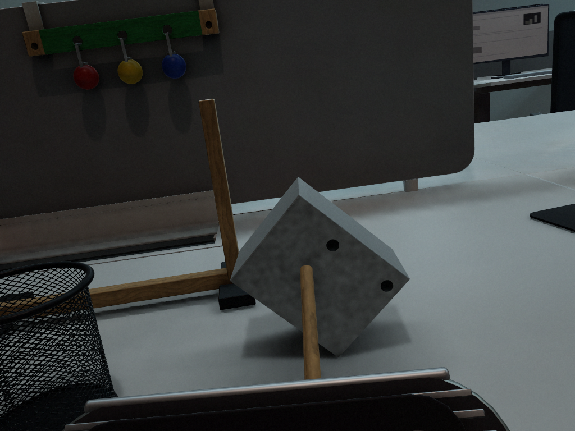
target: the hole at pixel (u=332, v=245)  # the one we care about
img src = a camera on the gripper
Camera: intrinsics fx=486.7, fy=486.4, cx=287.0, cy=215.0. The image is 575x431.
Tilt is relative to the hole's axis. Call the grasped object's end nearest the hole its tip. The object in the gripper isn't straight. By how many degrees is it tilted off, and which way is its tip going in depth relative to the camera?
17°, tip toward the camera
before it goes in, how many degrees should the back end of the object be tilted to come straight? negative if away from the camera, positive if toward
+17°
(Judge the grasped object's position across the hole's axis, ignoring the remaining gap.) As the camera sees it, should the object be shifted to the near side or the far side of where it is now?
the near side
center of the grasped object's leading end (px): [306, 268]
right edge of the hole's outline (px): [339, 244]
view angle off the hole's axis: 20°
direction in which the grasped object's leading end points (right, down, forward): [-0.01, -0.54, 0.84]
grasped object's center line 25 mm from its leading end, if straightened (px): [307, 285]
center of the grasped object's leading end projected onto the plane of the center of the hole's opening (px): [305, 252]
